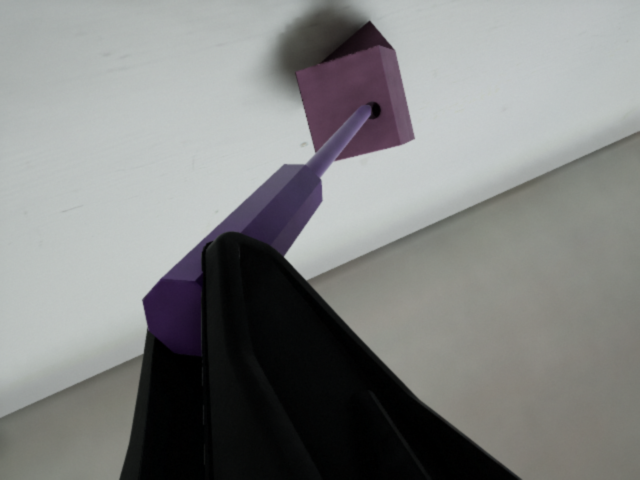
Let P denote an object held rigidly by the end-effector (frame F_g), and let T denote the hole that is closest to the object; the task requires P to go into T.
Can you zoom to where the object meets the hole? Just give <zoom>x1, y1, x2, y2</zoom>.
<zoom>310, 60, 410, 160</zoom>
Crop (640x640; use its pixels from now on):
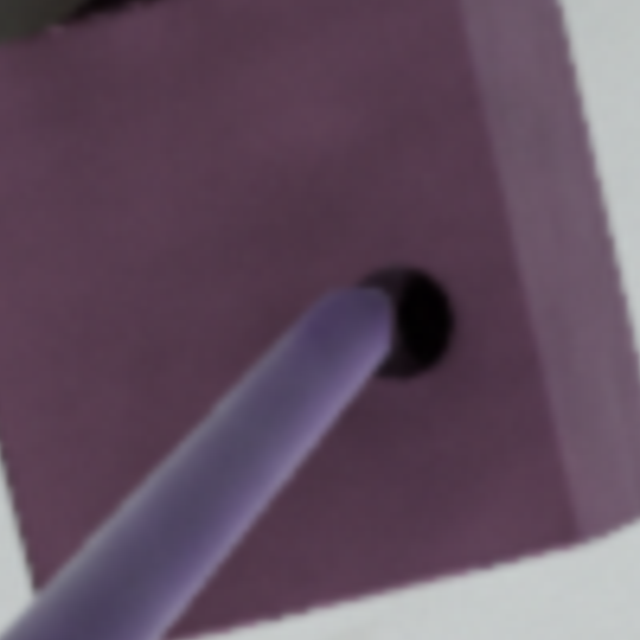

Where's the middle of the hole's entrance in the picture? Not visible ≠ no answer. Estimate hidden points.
x=397, y=322

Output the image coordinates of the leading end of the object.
x=376, y=299

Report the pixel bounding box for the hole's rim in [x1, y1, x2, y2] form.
[343, 265, 452, 379]

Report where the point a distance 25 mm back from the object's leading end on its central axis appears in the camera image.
x=317, y=367

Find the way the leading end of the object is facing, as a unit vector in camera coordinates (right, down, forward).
[0.24, -0.40, 0.89]

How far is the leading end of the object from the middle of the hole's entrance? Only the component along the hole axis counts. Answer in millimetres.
Can't tell exactly when looking along the axis: probably 0 to 23 mm. A side view would help.

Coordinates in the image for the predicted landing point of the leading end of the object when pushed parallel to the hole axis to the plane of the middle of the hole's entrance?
x=387, y=298

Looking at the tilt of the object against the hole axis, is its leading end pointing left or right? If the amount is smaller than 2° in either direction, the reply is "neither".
left

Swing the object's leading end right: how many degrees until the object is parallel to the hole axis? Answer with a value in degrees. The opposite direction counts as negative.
5.3

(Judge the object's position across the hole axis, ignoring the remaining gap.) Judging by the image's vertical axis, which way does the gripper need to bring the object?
Down

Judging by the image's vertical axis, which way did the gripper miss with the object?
Up

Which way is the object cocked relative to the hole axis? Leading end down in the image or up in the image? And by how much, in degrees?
8.7° up

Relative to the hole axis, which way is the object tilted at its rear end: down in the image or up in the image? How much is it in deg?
8.7° down
